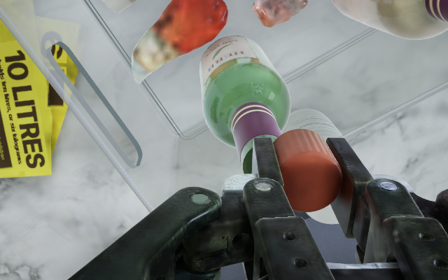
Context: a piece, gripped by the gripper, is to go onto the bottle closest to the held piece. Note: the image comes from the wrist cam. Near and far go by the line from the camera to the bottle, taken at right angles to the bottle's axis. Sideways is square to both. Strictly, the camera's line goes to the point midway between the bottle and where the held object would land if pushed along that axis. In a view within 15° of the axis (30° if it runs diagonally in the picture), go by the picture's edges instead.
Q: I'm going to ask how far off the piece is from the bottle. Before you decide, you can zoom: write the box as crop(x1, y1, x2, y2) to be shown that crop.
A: crop(240, 70, 420, 250)
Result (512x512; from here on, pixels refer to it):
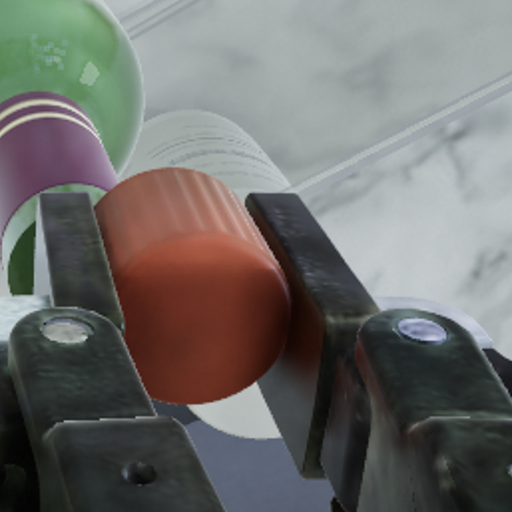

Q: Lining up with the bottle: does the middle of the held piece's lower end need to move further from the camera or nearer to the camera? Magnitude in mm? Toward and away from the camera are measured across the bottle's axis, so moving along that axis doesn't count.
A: 2.3 mm further

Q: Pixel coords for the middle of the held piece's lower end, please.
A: x=165, y=248

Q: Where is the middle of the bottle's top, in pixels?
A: x=78, y=270

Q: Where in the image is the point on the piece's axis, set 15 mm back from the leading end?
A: x=186, y=299

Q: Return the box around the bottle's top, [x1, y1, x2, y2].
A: [6, 205, 148, 333]

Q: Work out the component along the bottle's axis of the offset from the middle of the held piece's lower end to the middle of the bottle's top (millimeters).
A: 8.2
